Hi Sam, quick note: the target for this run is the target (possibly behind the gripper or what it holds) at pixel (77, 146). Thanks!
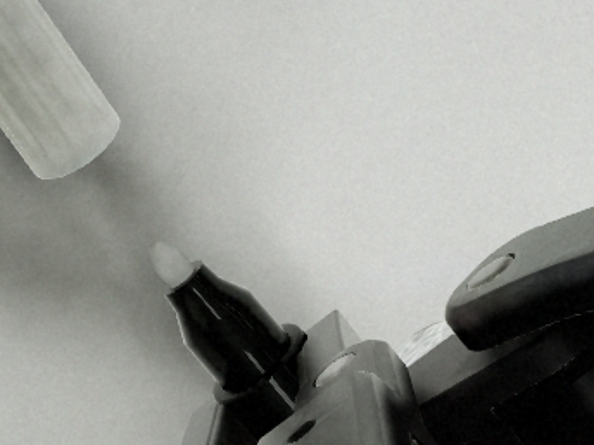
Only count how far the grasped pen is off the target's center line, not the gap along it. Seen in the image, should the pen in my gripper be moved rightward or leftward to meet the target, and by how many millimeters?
Leftward, 1 mm

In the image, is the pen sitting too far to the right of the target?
Yes

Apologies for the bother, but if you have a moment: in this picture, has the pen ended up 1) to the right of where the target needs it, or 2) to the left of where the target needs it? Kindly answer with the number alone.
1

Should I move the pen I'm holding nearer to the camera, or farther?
I should move it farther.

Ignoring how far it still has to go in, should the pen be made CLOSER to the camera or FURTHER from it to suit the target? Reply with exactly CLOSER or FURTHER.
FURTHER

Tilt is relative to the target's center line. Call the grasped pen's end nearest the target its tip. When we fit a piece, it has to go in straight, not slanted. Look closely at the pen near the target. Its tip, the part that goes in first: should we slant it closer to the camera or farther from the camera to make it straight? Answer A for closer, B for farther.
A

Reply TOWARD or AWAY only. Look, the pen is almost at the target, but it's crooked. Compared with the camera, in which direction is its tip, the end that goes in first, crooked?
AWAY

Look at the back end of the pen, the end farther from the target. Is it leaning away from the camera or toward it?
Toward it

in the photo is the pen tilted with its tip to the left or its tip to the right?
left

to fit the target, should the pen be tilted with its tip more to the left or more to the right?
right
